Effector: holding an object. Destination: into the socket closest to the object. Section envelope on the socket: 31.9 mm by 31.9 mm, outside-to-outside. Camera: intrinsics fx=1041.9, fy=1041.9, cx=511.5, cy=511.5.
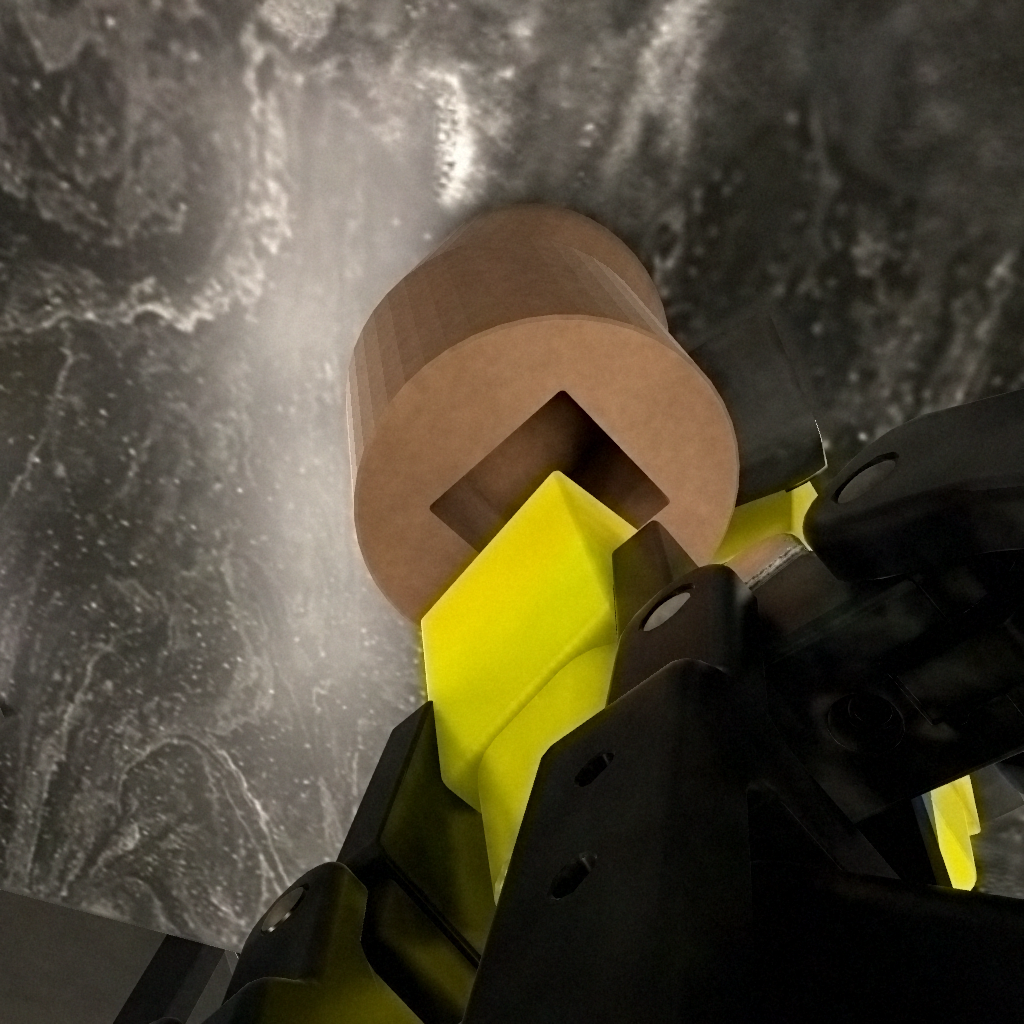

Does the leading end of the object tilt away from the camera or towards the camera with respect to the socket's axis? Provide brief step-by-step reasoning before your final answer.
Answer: If it were straight, the object would be seen about 37° from end-on
It's seen about 32° from end-on
Its rear end leans 37 - 32 = 5° towards the camera, so its leading end points away from the camera
=> Away
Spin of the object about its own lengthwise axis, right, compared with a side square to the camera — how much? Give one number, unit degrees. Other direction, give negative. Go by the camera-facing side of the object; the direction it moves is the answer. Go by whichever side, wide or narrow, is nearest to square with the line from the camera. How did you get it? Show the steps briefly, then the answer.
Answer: Across its leading end, its midline runs from (498, 672) to (634, 527)
Square to the camera, that would run from (466, 635) to (662, 568)
So it's rolled about 32° left
=> -32
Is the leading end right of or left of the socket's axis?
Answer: Left
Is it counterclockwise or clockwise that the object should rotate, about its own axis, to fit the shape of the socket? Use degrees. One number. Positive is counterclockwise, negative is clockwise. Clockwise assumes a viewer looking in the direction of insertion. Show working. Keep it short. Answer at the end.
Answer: Across its leading end, its midline runs from (498, 672) to (634, 527)
Matched to the socket, that would run from (488, 665) to (643, 535)
So it's rolled about 7° counterclockwise
=> -7
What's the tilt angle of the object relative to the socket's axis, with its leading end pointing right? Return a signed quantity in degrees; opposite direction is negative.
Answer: +1
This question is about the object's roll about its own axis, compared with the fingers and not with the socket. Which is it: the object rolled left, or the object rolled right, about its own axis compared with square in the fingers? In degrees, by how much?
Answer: 9° left
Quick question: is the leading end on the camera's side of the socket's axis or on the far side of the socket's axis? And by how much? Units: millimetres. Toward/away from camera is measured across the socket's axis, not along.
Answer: 5.1 mm to the camera's side
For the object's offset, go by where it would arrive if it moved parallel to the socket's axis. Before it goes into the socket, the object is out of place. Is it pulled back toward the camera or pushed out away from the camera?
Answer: Pulled back
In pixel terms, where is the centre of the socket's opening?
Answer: (552, 504)
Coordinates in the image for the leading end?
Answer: (564, 601)
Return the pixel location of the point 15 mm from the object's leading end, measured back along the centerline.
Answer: (583, 657)
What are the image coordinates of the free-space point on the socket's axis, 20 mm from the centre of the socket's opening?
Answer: (576, 563)
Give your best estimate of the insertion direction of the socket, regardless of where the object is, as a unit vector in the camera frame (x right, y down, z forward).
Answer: [-0.17, -0.49, 0.86]
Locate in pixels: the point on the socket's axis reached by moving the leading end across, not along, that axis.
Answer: (598, 617)
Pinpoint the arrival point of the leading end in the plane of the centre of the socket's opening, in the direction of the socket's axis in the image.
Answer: (522, 489)
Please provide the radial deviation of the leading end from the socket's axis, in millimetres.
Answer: 6.4
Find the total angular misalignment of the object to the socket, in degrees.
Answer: 5
